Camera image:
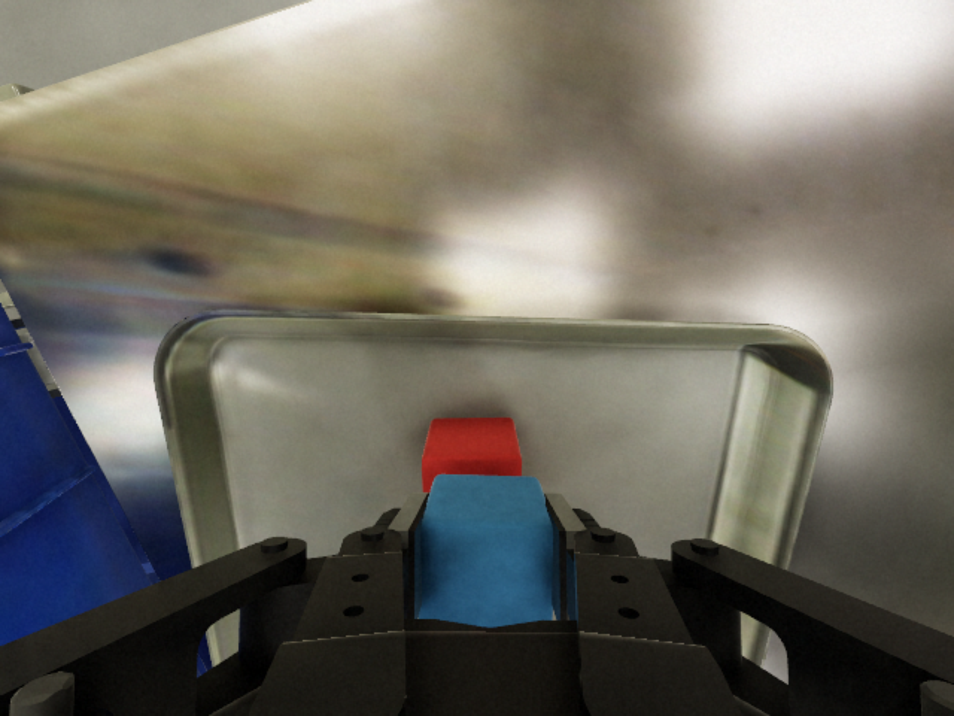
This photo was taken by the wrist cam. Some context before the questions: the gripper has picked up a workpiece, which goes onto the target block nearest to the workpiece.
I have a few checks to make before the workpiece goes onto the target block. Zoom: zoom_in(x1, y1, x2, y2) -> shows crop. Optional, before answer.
zoom_in(340, 310, 640, 610)
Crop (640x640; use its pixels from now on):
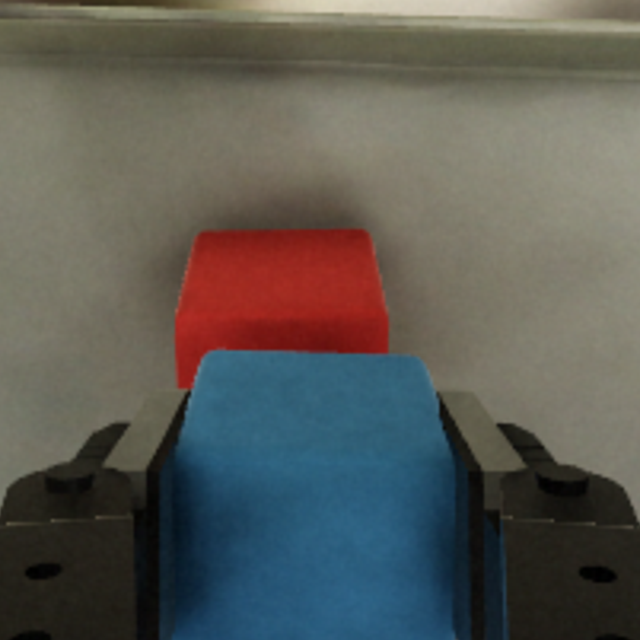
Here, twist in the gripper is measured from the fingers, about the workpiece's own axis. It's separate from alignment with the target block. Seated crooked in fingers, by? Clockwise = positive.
+2°
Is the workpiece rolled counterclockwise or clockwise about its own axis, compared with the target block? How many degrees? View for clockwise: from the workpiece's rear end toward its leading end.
clockwise, 2°
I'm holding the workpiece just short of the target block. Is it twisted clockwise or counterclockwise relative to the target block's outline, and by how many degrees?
Clockwise, 2 degrees.
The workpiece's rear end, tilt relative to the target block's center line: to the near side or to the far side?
near side
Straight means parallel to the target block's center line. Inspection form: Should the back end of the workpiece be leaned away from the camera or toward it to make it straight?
The back end should be leaned 10° away from the camera.
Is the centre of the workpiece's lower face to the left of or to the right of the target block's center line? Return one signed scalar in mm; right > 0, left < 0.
+4
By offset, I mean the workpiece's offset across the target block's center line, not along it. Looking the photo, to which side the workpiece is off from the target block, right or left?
Right
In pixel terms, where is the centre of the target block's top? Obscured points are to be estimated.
[282, 422]
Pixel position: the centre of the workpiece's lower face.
[310, 466]
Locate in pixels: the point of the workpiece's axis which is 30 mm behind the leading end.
[311, 588]
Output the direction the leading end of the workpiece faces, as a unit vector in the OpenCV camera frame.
[0.01, -0.10, 0.99]
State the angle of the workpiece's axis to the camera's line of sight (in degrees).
28°
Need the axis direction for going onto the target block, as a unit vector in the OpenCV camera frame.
[0.00, -0.28, 0.96]
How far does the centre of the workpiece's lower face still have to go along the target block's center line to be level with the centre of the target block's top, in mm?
13 mm
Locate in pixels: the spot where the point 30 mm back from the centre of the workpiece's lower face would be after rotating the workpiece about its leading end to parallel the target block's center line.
[315, 626]
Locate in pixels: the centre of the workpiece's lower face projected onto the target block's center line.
[282, 474]
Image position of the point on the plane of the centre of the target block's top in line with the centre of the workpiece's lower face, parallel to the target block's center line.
[309, 413]
